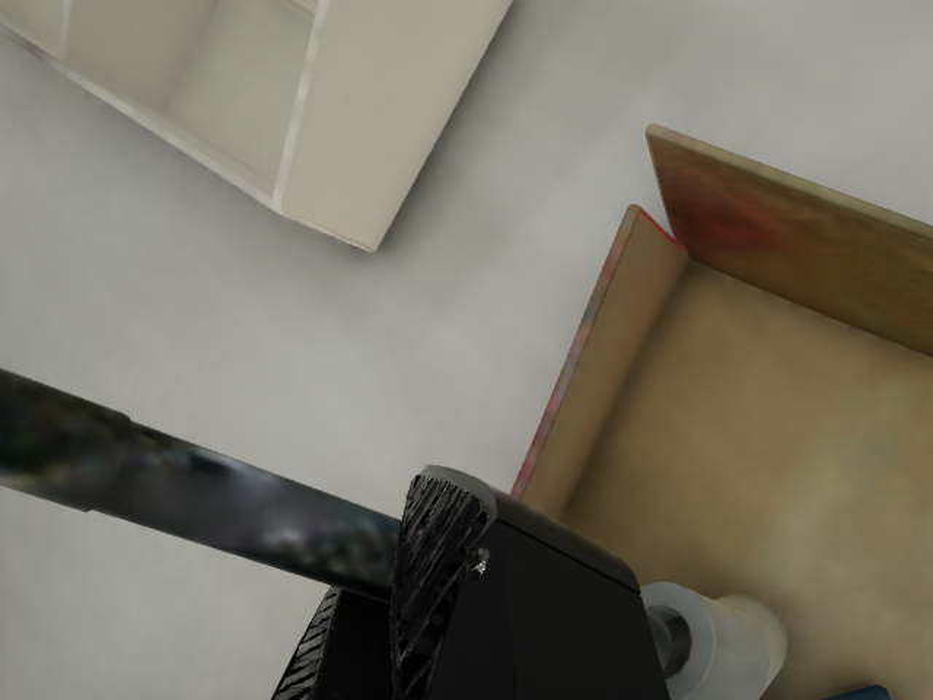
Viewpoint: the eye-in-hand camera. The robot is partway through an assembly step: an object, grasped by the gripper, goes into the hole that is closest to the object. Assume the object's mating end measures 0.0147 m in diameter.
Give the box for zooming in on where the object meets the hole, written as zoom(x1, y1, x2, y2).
zoom(580, 530, 750, 700)
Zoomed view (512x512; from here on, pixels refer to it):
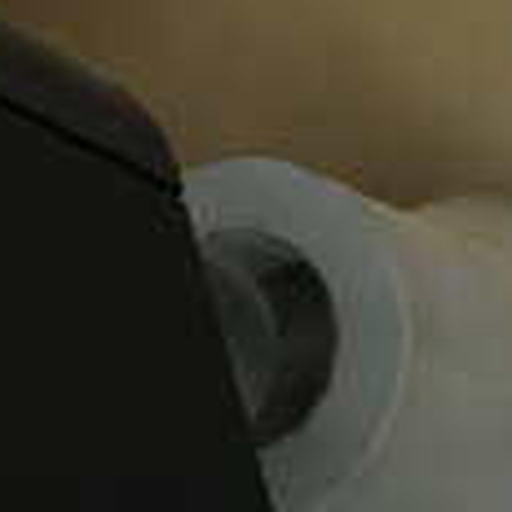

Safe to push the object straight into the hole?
No. Swing the object's back end 15 degrees closer to the camera, pivoting on its leading end. Shift the object 2.0 mm up in the image. Then push it straight in.
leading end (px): (218,362)
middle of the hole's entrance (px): (235,338)
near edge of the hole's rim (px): (333,371)
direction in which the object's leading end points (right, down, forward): [0.78, 0.38, 0.49]
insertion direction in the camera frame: [0.61, 0.37, 0.70]
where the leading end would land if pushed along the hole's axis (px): (229,366)
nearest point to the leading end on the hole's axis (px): (224,334)
